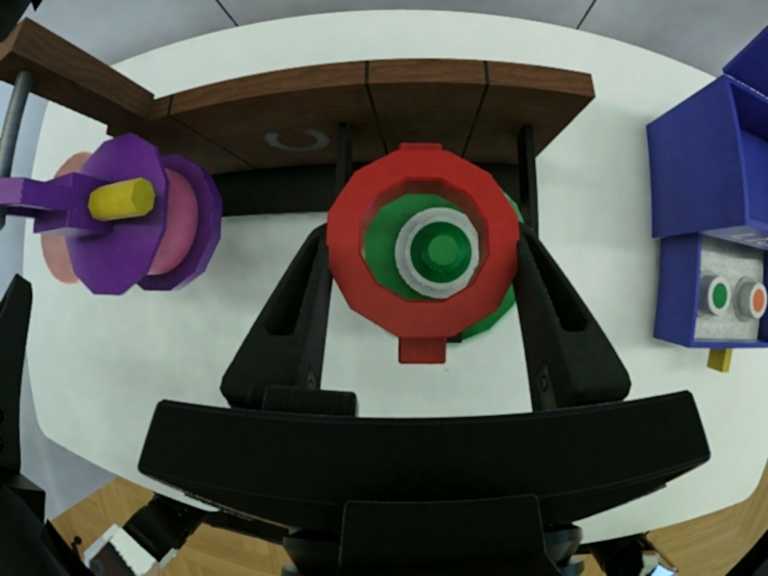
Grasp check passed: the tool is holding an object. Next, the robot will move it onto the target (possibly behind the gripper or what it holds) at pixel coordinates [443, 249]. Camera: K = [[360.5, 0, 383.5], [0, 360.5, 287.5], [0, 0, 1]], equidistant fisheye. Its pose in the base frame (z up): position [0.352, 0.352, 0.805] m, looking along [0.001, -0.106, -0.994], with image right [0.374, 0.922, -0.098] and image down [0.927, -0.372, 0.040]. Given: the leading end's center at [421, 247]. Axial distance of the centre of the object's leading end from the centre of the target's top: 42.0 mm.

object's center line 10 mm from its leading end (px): [423, 240]
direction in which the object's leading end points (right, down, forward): [0.04, 0.13, 0.99]
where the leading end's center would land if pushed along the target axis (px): [421, 254]
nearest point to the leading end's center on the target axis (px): [451, 242]

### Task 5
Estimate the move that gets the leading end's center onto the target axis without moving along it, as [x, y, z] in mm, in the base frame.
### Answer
[2.1, 10.3, 0.0]

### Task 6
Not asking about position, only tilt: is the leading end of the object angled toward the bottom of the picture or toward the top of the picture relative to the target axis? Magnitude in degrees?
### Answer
10° down

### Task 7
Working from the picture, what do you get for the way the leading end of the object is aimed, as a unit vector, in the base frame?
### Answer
[0.14, -0.12, -0.98]

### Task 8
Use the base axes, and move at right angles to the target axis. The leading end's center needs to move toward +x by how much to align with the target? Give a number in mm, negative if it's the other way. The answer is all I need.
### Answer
2.1

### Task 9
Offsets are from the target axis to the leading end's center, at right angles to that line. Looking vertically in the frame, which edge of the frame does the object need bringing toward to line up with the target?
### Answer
The top edge

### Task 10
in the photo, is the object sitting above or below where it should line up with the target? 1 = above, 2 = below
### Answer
2

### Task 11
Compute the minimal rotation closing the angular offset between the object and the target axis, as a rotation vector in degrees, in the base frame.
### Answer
[7, 8, 0]

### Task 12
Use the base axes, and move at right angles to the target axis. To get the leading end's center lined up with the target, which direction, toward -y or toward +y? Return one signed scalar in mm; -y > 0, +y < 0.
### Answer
-10.3
